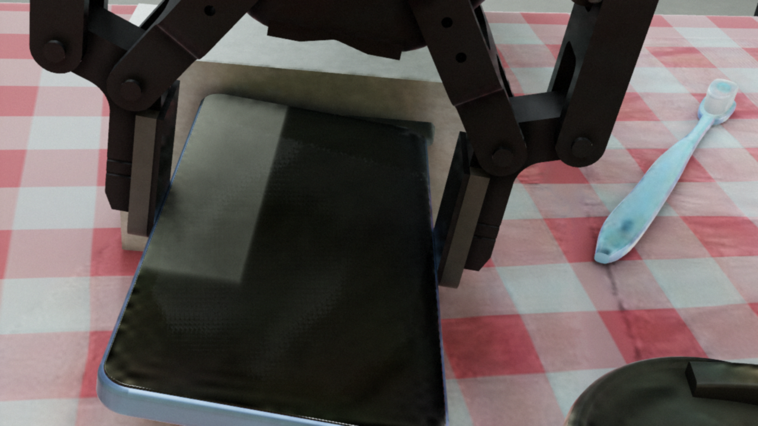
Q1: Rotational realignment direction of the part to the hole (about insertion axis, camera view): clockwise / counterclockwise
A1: counterclockwise

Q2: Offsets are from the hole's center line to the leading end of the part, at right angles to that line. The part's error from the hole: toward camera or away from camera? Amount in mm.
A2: Toward camera, 2.4 mm.

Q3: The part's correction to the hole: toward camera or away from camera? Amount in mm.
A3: Away from camera, 2.4 mm.

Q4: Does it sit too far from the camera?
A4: No.

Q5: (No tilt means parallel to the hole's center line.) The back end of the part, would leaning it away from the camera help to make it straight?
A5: Yes

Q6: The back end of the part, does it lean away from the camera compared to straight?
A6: No

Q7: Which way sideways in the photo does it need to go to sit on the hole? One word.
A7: right

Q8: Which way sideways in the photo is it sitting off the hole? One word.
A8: left

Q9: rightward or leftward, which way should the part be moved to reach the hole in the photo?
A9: rightward
